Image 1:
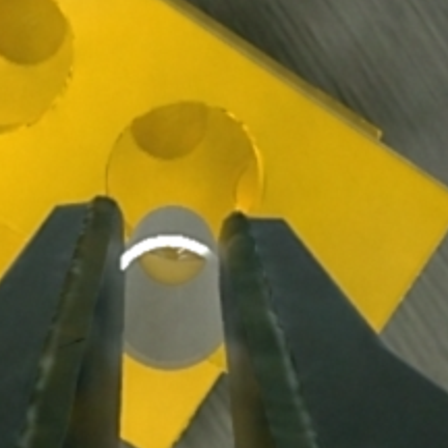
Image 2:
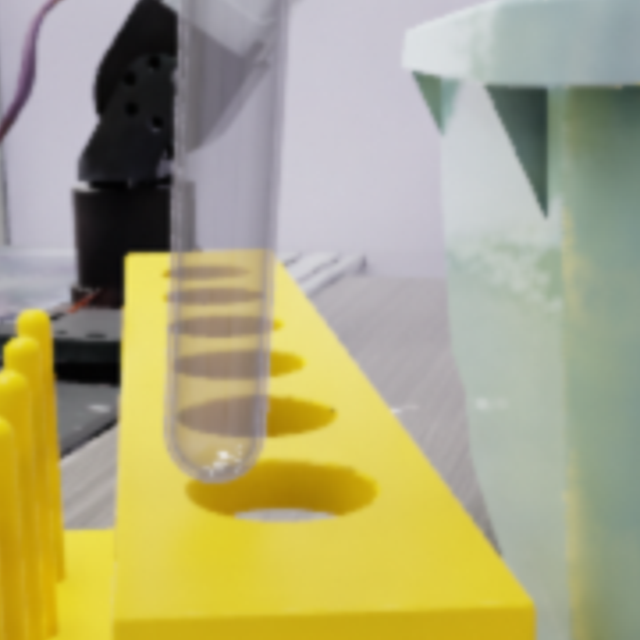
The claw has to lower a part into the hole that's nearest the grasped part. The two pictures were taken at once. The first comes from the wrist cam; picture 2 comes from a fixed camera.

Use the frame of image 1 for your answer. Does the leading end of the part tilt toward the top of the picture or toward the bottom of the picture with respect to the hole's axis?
Down
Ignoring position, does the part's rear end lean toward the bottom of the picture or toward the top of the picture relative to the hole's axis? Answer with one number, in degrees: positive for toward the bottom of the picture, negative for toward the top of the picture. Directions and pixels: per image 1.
-7
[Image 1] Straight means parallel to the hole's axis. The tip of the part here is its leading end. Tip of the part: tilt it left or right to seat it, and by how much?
Left by 2°
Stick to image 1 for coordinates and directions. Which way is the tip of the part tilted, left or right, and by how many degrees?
Right, 2 degrees
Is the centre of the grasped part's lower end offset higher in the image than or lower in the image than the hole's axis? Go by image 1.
Lower
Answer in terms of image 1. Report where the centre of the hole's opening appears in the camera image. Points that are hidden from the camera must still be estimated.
(186, 180)
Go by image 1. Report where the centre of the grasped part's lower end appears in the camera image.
(172, 245)
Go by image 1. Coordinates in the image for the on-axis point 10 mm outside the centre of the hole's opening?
(189, 191)
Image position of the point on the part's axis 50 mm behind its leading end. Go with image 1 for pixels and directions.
(170, 278)
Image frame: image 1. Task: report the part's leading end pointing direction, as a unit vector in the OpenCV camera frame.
[0.00, 0.10, 1.00]
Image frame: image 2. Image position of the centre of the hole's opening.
(281, 488)
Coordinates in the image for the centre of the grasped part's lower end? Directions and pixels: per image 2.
(212, 481)
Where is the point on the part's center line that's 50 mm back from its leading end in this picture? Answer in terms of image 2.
(234, 26)
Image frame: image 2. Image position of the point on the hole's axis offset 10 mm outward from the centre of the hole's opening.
(280, 405)
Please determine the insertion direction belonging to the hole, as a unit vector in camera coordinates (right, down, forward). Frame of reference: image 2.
[0.04, 0.97, 0.25]
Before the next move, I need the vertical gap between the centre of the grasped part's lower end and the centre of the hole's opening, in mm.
2.2 mm
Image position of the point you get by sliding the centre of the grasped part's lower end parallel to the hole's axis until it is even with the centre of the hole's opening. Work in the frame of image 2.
(212, 499)
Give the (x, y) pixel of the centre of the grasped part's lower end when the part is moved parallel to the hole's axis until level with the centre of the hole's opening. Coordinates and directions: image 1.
(172, 242)
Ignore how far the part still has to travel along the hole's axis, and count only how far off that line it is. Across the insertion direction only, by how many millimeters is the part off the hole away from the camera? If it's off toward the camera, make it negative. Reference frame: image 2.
-3.9 mm
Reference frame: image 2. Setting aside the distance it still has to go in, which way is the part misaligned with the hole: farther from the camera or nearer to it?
Nearer
